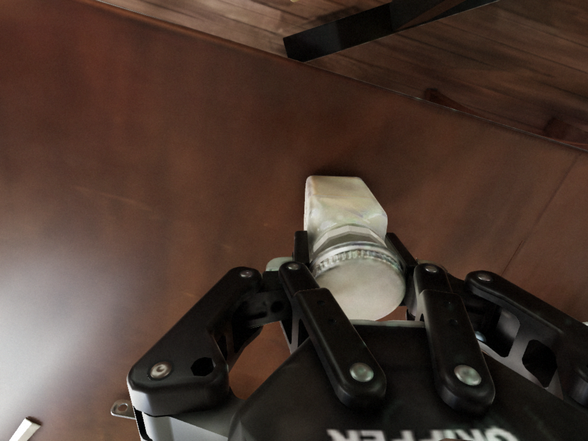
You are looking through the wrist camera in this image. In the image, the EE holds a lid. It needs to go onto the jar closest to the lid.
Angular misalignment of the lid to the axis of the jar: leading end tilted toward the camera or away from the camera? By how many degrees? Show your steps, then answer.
If it were straight, the lid would be seen about 34° from end-on
It's seen about 46° from end-on
Its tail end leans 46 - 34 = 12° away from the camera, so its leading end points toward the camera
Final answer: toward, 12°
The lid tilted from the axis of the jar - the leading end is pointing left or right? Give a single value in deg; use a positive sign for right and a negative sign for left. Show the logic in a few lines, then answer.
Leading end at (353, 277)
10 mm back along its center line: (356, 294)
If it were straight, that would be at (356, 290)
The difference has a component of 1.6 px left
At about 2.34 px/mm, that's 1.6 / 2.34 = 0.7 mm
Its tail end leans asin(0.7 / 10) = 4° that way, so its leading end points right
Final answer: +4
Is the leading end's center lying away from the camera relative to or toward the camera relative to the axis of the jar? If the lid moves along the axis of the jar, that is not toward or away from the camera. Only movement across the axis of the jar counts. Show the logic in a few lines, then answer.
Leading end at (353, 277), jar at (350, 268)
Gap along the axis ≈ 5.7 mm
Pushed straight on, it lands at (351, 271)
Its miss has a component of 3.3 px away from the camera
Scale that way ≈ 1.82 px/mm
Offset = 3.3 / 1.82 = 1.8 mm
Final answer: away
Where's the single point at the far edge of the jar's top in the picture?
(360, 300)
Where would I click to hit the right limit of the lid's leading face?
(402, 267)
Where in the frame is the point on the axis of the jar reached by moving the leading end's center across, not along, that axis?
(352, 274)
